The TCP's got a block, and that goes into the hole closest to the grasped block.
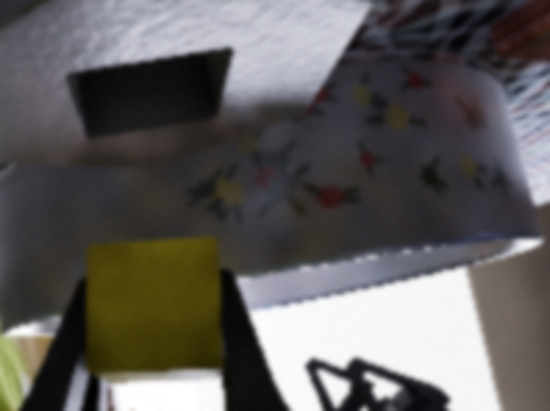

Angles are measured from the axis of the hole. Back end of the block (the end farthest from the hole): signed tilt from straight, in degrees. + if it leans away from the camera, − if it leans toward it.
-8.8°
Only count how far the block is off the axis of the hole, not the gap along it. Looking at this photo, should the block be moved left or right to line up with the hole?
It should be moved right.
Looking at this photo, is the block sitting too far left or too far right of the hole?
It's sitting too far left.
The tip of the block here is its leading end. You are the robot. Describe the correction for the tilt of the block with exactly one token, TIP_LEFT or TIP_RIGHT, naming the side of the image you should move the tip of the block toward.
TIP_LEFT
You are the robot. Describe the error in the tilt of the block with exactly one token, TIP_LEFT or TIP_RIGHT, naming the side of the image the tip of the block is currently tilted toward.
TIP_RIGHT
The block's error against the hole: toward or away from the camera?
Away
